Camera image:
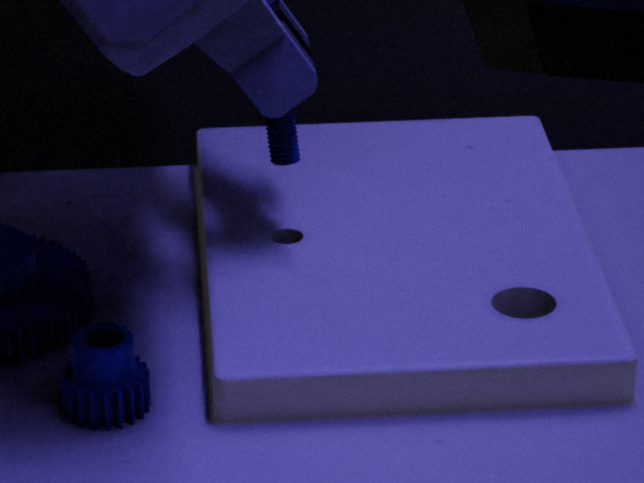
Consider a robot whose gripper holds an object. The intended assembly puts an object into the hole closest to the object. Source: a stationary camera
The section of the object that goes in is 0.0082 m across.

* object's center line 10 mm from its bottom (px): (281, 126)
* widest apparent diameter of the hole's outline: 33 px
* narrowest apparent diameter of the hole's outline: 15 px
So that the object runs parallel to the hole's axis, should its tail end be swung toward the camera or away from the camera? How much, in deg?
toward, 7°
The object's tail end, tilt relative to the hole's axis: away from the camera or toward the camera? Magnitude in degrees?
away, 7°
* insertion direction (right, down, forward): [0.01, 0.89, 0.46]
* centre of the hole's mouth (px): (286, 236)
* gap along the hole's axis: 22.6 mm
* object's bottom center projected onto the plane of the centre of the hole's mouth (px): (286, 235)
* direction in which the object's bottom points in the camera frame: [0.11, 0.93, 0.34]
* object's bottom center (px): (285, 161)
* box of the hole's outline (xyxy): [270, 228, 302, 243]
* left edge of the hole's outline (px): (270, 236)
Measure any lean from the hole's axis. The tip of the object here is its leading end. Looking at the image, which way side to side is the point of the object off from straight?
Right
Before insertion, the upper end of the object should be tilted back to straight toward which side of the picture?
Right
